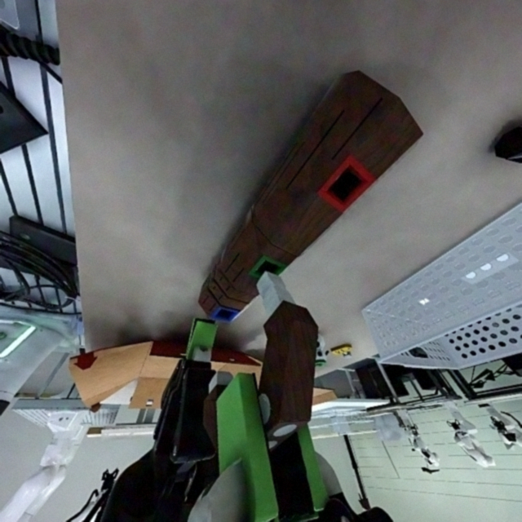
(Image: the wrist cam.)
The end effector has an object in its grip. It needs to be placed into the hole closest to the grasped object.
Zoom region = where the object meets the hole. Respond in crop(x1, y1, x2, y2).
crop(200, 240, 320, 360)
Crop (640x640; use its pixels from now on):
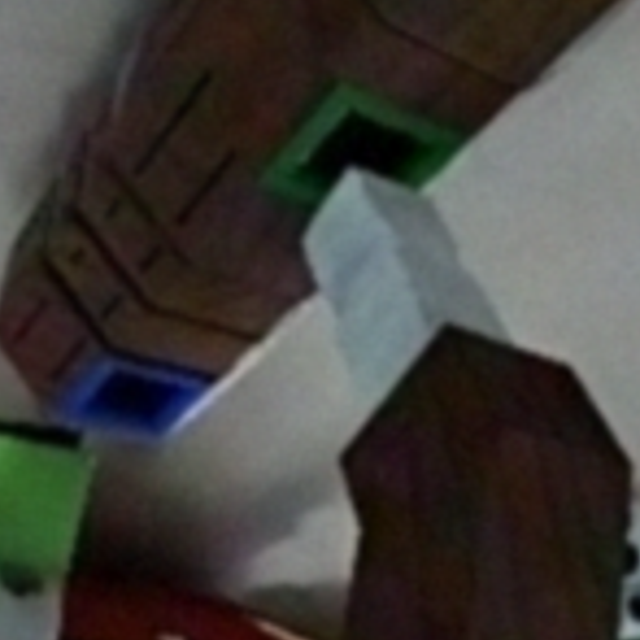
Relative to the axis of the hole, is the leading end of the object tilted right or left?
left
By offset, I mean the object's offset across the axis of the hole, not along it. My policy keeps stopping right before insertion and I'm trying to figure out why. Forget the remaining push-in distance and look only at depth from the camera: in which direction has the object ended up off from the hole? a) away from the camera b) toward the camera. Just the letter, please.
b
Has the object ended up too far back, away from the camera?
No
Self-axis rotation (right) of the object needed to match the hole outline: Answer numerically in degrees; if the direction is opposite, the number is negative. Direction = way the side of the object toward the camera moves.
-2
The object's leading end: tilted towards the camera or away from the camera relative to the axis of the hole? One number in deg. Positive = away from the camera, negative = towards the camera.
+12
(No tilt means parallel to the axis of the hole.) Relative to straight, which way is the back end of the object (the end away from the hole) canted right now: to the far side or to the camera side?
Camera side
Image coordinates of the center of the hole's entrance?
(362, 162)
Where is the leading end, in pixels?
(359, 203)
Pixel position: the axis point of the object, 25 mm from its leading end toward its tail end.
(423, 343)
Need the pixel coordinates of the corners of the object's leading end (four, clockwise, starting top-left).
(348, 158), (412, 186), (369, 245), (304, 221)
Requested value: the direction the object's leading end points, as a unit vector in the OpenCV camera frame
[-0.24, -0.50, 0.84]
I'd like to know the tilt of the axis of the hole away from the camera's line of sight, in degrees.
47
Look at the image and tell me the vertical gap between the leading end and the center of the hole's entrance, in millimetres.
10.4
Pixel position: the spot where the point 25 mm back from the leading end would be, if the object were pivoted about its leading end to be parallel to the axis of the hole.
(382, 382)
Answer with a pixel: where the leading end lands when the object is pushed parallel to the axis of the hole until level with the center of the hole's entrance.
(351, 144)
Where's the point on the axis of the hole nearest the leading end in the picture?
(370, 221)
